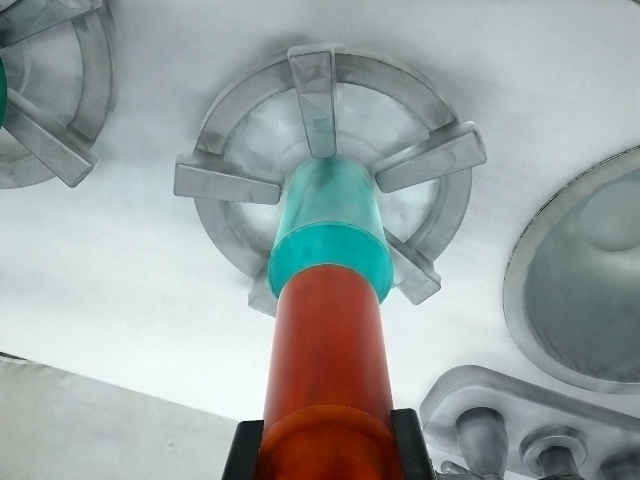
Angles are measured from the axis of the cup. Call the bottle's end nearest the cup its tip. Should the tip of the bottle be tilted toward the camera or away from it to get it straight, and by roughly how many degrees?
Toward the camera, 7°

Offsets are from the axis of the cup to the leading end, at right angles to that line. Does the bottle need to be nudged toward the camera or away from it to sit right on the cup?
Away from it

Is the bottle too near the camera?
Yes

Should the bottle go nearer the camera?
No
